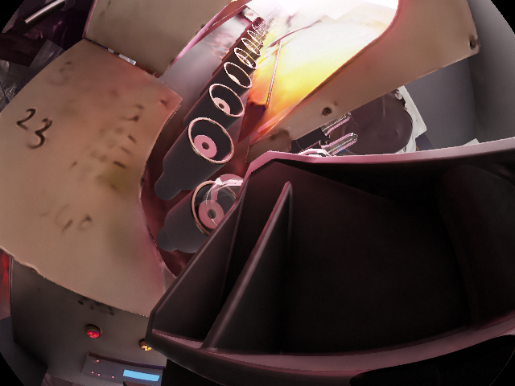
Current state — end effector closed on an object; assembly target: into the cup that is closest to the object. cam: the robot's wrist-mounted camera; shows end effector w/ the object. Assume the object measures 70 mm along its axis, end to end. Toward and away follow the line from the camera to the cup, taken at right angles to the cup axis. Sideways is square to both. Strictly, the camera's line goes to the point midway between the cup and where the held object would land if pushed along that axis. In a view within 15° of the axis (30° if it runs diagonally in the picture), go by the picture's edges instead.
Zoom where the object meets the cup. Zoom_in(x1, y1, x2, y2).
zoom_in(170, 160, 290, 280)
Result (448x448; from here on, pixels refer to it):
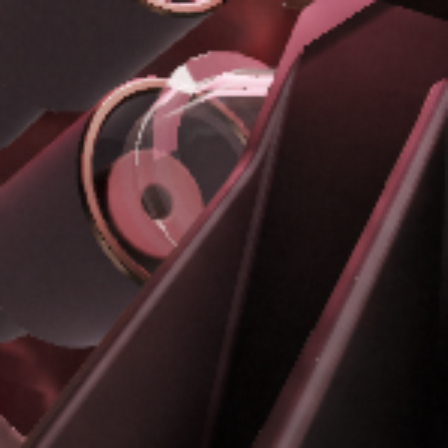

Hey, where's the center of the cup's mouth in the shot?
(186, 185)

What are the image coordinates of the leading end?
(192, 183)

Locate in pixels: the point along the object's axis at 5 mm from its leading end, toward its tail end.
(212, 174)

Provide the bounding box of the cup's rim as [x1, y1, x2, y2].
[94, 90, 267, 288]

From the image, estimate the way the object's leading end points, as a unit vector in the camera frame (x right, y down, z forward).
[-0.70, 0.30, 0.65]

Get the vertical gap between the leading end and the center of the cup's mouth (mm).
7.7 mm

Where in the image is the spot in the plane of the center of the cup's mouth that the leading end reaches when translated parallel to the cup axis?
(165, 198)

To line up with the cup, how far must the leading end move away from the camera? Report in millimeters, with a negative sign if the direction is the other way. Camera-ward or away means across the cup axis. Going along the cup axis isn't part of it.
+5.2

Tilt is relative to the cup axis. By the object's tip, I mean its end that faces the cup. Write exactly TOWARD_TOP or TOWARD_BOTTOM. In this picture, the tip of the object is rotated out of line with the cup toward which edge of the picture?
TOWARD_TOP
